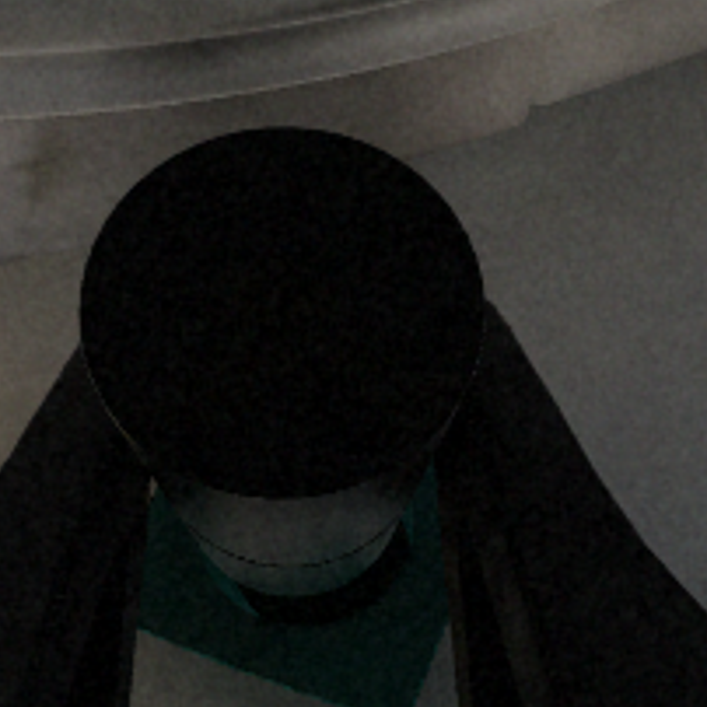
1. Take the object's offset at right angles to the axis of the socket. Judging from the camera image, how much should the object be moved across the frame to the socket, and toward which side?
1 mm toward the right

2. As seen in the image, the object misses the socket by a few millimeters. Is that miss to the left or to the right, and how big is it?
To the left, 1 mm

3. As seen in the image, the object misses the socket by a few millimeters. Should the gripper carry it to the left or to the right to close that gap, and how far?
To the right, 1 mm

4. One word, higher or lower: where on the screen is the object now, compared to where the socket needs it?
higher

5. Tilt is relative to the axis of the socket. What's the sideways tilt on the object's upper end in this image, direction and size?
Right, 3.9°

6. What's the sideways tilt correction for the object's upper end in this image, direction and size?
Left, 3.9°
